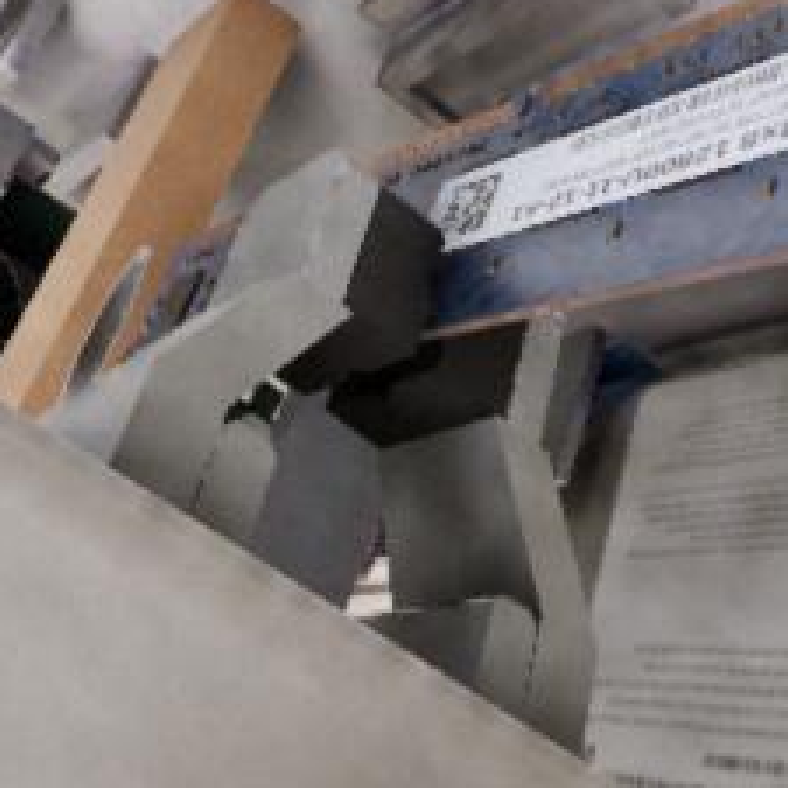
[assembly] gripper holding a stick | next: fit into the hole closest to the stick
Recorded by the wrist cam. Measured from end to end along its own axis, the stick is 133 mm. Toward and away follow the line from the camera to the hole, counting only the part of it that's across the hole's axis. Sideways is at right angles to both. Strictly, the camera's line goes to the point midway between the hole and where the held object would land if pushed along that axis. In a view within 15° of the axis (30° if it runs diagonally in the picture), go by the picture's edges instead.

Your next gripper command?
Swing the stick's tail end 4 degrees toward the top of the picture, pivoting on its leading end. Move the stick 1.3 mm toward the top of the picture and 1.7 mm to the near side. Then push it straight in.

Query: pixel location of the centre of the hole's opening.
(103, 334)

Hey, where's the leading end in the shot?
(143, 323)

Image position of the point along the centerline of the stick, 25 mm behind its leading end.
(225, 295)

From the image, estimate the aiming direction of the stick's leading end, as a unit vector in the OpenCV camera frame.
[-0.50, 0.19, 0.85]

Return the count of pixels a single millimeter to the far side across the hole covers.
5.6

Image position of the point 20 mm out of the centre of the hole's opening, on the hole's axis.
(158, 306)

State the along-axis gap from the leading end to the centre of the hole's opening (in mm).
10.6 mm

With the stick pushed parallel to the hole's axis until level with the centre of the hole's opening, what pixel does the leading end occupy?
(115, 337)
